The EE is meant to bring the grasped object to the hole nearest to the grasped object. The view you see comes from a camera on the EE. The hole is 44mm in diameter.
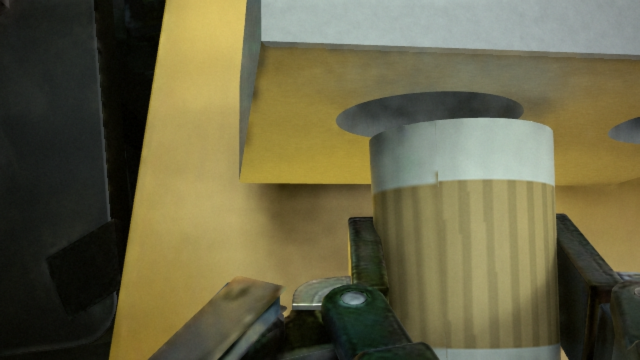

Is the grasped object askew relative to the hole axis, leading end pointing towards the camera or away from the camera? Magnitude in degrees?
towards, 1 degree
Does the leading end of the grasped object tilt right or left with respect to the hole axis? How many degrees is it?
0 degrees
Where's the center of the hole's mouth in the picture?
[427, 118]
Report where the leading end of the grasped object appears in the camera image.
[458, 139]
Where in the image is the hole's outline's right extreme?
[523, 112]
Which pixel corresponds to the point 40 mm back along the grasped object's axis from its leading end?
[466, 310]
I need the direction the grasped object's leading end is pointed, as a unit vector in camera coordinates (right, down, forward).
[-0.01, -0.99, 0.15]
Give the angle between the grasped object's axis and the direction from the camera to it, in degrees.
78 degrees
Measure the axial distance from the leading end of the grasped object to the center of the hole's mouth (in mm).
5.0 mm
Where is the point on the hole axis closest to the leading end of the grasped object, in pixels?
[428, 139]
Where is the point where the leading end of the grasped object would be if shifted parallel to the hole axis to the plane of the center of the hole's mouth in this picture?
[457, 118]
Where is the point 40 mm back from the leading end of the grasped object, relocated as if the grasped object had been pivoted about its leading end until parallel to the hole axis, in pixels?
[467, 310]
